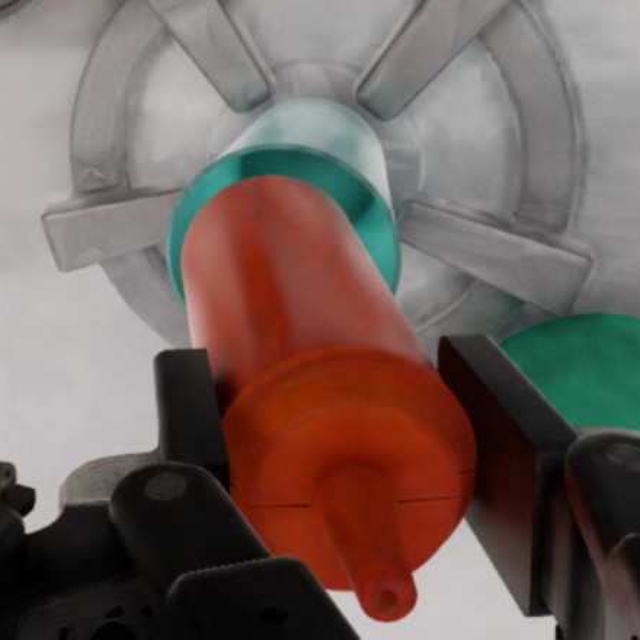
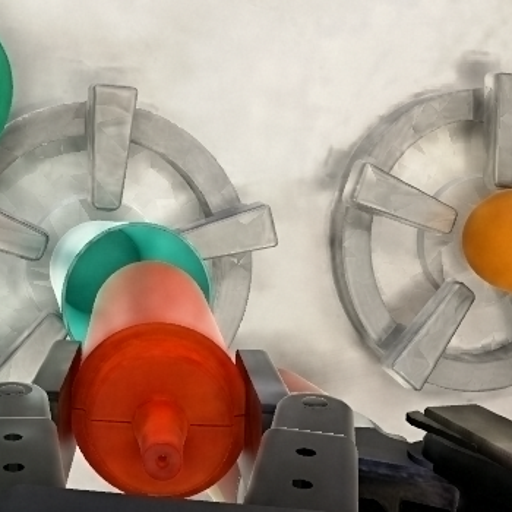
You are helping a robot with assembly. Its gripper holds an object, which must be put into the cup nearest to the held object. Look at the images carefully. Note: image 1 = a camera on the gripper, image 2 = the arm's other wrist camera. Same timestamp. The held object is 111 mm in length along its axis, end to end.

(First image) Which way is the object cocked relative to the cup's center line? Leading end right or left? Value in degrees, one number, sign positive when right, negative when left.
-13
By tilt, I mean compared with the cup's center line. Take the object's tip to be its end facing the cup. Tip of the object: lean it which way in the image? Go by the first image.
Right
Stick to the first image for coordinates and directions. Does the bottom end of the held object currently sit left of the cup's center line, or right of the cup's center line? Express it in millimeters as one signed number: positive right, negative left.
-2.3
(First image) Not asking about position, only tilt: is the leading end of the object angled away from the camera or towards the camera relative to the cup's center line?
Away
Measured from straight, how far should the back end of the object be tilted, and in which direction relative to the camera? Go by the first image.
5°, away from the camera
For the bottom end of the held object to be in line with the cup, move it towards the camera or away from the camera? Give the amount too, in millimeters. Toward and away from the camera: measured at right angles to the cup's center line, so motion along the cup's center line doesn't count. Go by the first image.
3.0 mm away
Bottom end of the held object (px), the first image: x=268, y=258
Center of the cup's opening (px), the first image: x=280, y=258
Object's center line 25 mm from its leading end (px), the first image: x=284, y=304
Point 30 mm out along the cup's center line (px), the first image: x=262, y=314
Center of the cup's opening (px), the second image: x=138, y=300
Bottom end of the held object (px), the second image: x=150, y=318
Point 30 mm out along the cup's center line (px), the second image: x=164, y=320
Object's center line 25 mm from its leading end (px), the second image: x=152, y=338
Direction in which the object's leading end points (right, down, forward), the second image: [0.07, -0.02, 1.00]
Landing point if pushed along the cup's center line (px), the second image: x=142, y=311
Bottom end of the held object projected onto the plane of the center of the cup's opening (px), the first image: x=274, y=241
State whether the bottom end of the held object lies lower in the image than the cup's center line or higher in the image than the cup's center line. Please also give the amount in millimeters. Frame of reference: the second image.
3.6 mm lower
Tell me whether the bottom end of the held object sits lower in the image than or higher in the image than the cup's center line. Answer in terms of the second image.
Lower
